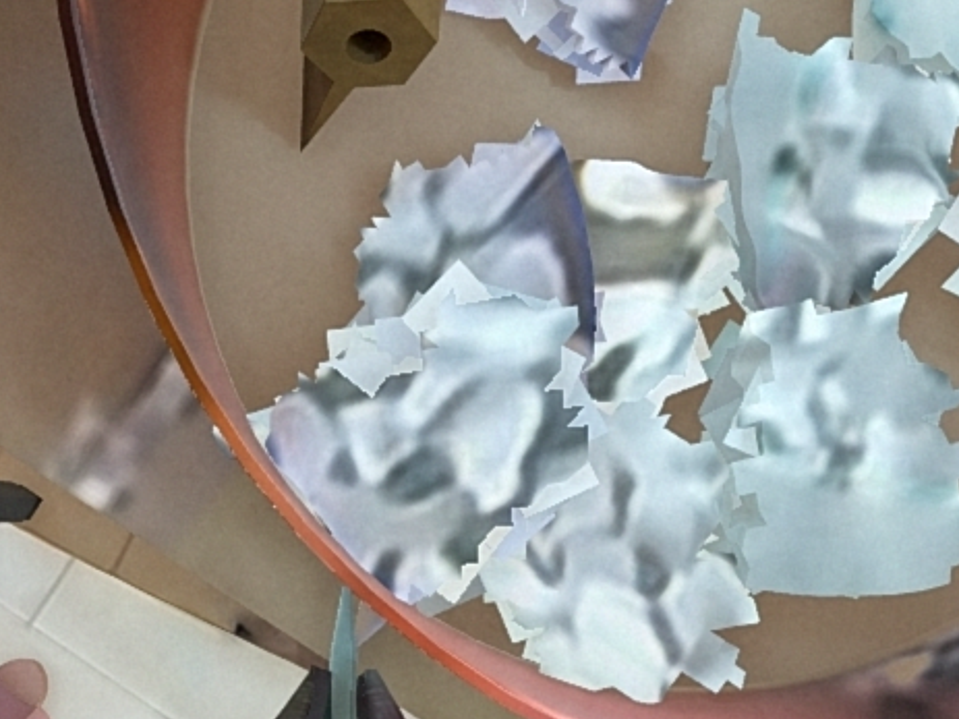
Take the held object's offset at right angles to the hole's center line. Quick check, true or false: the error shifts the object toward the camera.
False
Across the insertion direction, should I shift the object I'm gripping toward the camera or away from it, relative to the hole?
I should shift it toward the camera.
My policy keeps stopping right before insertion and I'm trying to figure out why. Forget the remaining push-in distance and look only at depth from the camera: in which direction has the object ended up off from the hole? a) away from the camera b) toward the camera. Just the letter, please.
a
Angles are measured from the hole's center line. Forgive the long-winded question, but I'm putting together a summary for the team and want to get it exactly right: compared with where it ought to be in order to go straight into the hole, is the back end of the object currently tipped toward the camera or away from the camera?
Away
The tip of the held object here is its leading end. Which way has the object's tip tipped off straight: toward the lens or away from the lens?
Toward the lens, by 15°.
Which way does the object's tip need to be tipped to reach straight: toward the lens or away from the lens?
Away from the lens, by 15°.
